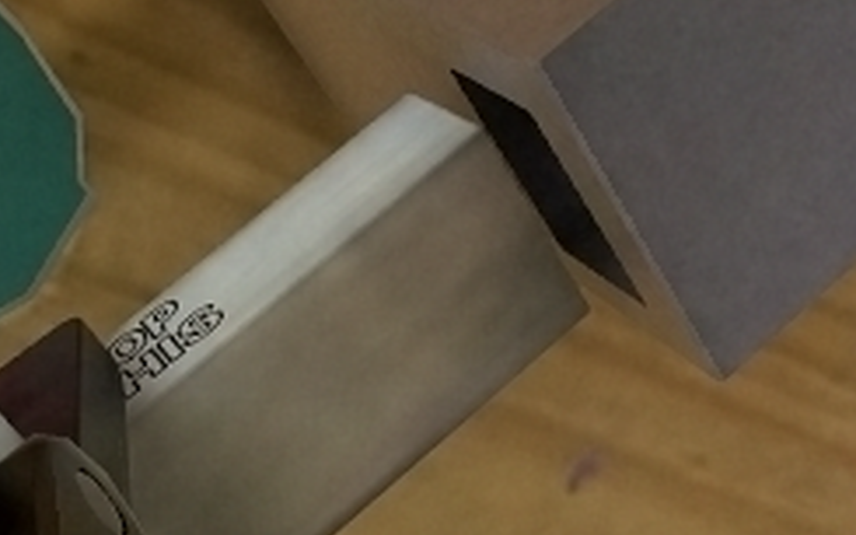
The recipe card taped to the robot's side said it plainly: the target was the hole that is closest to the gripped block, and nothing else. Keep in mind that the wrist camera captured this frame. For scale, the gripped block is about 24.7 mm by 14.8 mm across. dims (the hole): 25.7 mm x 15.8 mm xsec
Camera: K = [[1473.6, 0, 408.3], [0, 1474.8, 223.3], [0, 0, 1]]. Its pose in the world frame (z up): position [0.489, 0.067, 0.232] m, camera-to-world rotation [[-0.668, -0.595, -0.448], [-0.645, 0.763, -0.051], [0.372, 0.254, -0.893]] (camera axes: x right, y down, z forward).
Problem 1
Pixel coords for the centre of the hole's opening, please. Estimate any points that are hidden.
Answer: [547, 187]
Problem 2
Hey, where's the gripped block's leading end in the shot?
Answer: [502, 200]
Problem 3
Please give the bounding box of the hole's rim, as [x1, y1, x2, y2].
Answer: [446, 65, 648, 308]
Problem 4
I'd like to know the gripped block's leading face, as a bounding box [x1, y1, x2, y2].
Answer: [409, 89, 594, 312]
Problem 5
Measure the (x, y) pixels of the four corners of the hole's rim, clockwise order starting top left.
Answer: [446, 65], [529, 111], [648, 308], [562, 249]
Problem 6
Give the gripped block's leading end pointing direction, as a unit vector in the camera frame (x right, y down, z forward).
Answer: [0.76, -0.63, 0.18]
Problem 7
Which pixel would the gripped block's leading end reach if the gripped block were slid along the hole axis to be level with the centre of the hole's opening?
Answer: [525, 181]
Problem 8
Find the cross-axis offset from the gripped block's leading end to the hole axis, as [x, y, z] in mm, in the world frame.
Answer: [1.1, -0.2, 6.0]
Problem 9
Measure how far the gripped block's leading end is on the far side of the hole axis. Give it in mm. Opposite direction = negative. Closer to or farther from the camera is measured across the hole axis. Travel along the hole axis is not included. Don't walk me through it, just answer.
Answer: 6
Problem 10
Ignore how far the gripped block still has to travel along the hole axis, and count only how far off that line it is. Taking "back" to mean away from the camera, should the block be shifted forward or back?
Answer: forward
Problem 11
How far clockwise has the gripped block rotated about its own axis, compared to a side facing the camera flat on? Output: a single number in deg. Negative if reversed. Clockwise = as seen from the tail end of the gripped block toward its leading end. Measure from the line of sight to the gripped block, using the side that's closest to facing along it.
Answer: 33
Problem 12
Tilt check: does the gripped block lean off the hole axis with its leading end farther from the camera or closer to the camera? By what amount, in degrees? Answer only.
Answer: Farther, 2°
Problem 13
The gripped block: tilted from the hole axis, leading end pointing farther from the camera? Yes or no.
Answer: Yes
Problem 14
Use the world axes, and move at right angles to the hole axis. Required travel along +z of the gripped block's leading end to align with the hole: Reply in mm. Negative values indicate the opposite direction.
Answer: 6
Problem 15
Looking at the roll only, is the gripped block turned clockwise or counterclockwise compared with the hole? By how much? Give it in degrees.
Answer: Counterclockwise, 2°
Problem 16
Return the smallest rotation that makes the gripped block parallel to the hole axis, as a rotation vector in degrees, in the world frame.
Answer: [-2, 0, 1]
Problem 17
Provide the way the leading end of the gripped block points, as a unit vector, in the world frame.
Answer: [-0.21, -0.98, -0.04]
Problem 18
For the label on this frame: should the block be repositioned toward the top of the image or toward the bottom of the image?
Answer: Bottom
